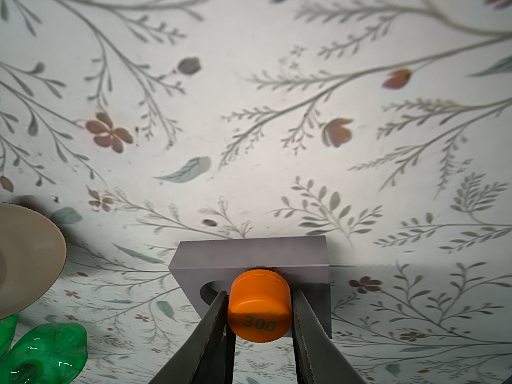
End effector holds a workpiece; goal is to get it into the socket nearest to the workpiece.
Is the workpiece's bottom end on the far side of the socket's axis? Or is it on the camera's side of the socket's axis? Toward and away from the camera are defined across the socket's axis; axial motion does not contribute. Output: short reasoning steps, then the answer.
Leading end at [260, 292], socket at [229, 298]
Gap along the axis ≈ 6.4 mm
Pushed straight in, it lands at [261, 281]
Its miss has a component of 22.3 px towards the camera
Scale that way ≈ 0.96 px/mm
Offset = 22.3 / 0.96 = 23.2 mm
Answer: camera's side

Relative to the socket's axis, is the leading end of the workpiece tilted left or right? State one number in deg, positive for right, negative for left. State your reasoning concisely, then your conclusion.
Leading end at [260, 292]
10 mm back along its center line: [259, 308]
If it were straight, that would be at [258, 311]
The difference has a component of 1.1 px right
At about 2.1 px/mm, that's 1.1 / 2.1 = 0.5 mm
Its tail end leans asin(0.5 / 10) = 3° that way, so its leading end points left
Answer: -3

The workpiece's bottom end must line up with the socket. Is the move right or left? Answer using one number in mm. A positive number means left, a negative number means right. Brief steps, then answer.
Leading end at [260, 292], socket at [229, 298]
Gap along the axis ≈ 6.4 mm
Pushed straight in, it lands at [261, 281]
Its miss has a component of 28.6 px right
Scale that way ≈ 1.77 px/mm
Offset = 28.6 / 1.77 = 16.2 mm
Answer: 16.2

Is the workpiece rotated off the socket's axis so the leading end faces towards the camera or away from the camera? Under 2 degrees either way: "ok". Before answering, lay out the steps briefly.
If it were straight, the workpiece would be seen about 60° from end-on
It's seen about 46° from end-on
Its tail end leans 60 - 46 = 14° towards the camera, so its leading end points away from the camera
Answer: away

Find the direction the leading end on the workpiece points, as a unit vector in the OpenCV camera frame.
[0.03, -0.39, 0.92]

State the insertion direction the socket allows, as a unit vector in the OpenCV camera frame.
[0.12, -0.60, 0.79]

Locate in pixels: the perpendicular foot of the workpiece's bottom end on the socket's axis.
[227, 308]
